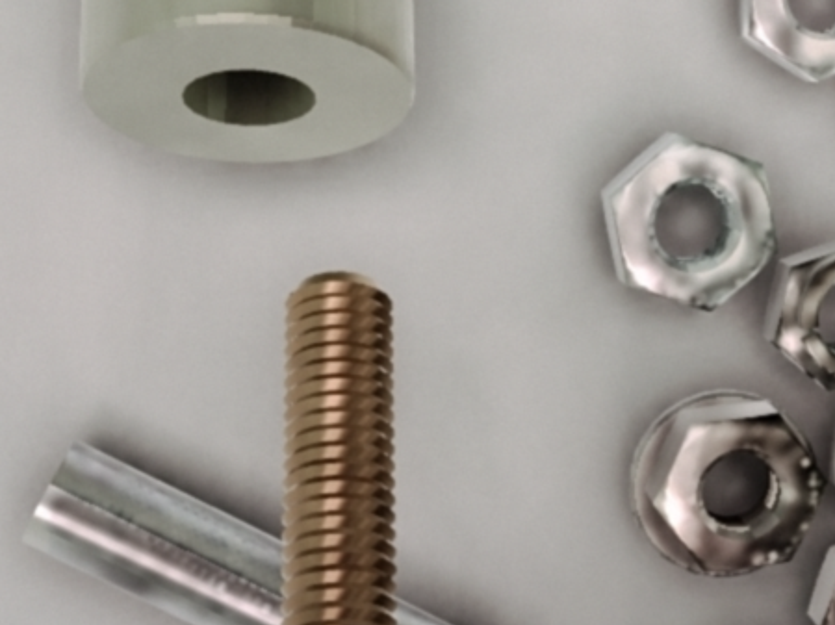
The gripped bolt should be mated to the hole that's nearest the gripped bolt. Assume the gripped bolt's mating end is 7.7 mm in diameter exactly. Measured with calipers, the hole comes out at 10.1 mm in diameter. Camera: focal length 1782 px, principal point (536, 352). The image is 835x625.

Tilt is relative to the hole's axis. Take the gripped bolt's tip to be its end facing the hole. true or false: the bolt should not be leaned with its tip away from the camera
true
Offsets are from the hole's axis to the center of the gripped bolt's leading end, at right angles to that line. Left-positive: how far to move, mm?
6.6 mm
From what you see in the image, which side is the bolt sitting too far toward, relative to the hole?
The right
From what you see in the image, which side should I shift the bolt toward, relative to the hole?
The left
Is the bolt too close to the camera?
Yes.
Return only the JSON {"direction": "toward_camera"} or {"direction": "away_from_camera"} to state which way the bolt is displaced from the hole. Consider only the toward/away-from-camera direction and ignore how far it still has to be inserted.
{"direction": "toward_camera"}
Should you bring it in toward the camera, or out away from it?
Out away from it
